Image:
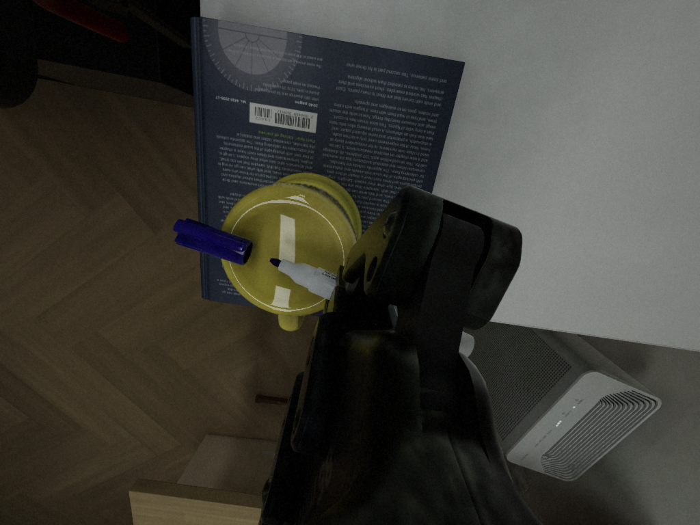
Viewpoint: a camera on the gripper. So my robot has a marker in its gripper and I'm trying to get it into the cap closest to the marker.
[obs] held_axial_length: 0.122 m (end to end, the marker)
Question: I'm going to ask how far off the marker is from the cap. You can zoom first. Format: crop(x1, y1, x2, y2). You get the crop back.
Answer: crop(220, 210, 320, 310)
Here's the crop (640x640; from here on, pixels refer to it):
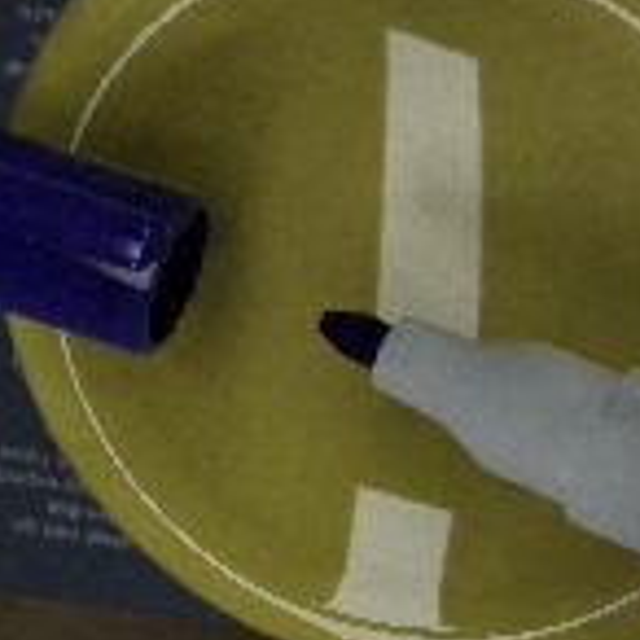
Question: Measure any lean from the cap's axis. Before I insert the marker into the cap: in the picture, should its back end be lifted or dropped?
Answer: Lifted
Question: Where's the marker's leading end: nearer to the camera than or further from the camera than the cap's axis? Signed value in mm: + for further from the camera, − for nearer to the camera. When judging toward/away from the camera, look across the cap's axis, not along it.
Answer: -1.6
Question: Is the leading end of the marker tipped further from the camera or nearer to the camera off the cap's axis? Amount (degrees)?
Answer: Further, 11.4 degrees
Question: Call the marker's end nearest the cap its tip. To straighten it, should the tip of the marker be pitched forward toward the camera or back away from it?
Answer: The tip should be pitched forward toward the camera.
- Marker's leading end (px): (318, 319)
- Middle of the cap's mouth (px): (178, 277)
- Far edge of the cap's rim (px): (194, 282)
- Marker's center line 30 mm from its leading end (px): (617, 450)
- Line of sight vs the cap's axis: 76.8 degrees
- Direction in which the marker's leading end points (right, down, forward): [-0.92, -0.39, 0.08]
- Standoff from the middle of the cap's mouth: 13.2 mm
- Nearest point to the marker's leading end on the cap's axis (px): (319, 324)
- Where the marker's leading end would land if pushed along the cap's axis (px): (175, 271)
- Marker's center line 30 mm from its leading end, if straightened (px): (633, 423)
